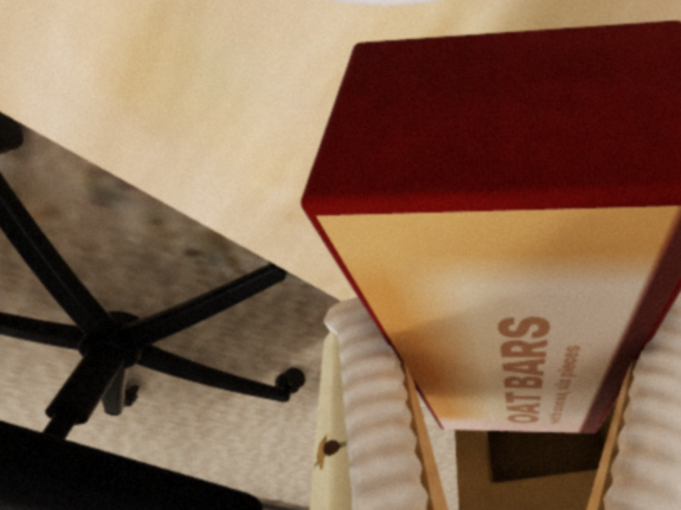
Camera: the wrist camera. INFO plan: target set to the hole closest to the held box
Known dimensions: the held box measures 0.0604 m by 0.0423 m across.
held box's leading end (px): x=517, y=380
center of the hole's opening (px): x=551, y=428
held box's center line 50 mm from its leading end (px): x=515, y=318
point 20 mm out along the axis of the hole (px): x=552, y=404
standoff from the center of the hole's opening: 31.9 mm
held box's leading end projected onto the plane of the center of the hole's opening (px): x=520, y=420
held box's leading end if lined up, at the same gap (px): x=552, y=388

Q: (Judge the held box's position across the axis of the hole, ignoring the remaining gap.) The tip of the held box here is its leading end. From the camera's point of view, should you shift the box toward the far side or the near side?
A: The near side

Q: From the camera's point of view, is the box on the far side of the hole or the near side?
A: The far side

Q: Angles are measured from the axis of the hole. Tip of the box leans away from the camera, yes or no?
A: Yes

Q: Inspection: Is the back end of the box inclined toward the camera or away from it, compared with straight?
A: The back end is inclined 13° toward the camera.

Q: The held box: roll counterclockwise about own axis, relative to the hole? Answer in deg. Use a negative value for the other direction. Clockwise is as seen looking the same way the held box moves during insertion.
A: -9

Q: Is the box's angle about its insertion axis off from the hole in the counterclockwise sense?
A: No.

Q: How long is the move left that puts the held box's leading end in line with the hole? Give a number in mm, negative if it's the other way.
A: -14.1

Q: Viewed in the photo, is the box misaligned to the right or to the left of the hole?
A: Left
